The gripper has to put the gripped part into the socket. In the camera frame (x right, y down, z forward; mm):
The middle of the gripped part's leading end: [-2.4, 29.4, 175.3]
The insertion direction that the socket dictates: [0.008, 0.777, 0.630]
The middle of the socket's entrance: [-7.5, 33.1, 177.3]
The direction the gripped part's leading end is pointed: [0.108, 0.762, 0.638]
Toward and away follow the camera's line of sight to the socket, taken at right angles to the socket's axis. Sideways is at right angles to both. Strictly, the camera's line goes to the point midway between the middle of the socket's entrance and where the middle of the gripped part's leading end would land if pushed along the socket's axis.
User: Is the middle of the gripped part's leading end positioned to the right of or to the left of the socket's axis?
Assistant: Right

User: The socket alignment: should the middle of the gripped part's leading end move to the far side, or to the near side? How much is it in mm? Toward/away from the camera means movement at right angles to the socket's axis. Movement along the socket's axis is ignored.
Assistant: 0.5 mm to the near side

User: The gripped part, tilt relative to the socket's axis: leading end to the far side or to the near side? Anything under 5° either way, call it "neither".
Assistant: neither

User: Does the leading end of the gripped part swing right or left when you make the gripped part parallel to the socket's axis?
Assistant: Left
